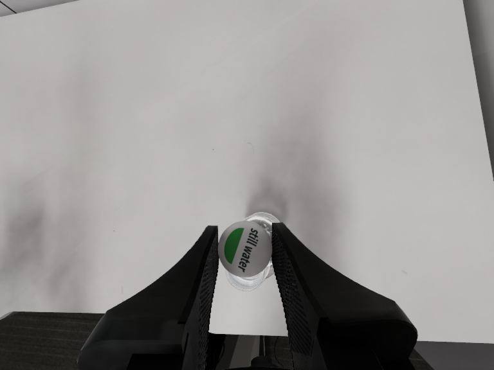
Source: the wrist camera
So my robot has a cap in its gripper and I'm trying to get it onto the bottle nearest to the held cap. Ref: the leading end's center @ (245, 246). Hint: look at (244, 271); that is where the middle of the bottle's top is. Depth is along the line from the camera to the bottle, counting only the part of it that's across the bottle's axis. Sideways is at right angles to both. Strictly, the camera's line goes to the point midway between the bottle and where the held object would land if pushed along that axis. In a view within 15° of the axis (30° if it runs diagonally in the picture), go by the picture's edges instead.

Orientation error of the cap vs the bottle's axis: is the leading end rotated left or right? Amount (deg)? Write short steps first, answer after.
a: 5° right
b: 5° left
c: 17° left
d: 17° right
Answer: Leading end at (245, 246)
10 mm back along its center line: (245, 248)
If it were straight, that would be at (242, 249)
The difference has a component of 1.4 px right
At about 1.78 px/mm, that's 1.4 / 1.78 = 0.8 mm
Its tail end leans asin(0.8 / 10) = 5° that way, so its leading end points left
Answer: b

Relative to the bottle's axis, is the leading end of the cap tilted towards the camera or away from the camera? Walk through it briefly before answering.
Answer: Leading end at (245, 246)
10 mm back along its center line: (245, 248)
If it were straight, that would be at (242, 249)
The difference has a component of 2.7 px towards the camera
At about 1.76 px/mm, that's 2.7 / 1.76 = 1.5 mm
Its tail end leans asin(1.5 / 10) = 9° that way, so its leading end points away from the camera
Answer: Away

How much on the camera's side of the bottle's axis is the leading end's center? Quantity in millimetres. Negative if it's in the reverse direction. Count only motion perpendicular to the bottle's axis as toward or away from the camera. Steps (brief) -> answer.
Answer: Leading end at (245, 246), bottle at (244, 271)
Gap along the axis ≈ 6.5 mm
Pushed straight on, it lands at (246, 244)
Its miss has a component of 23.9 px towards the camera
Scale that way ≈ 1.55 px/mm
Offset = 23.9 / 1.55 = 15.4 mm
Answer: 15.4
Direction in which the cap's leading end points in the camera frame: [-0.01, 0.18, 0.98]
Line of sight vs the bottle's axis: 20°
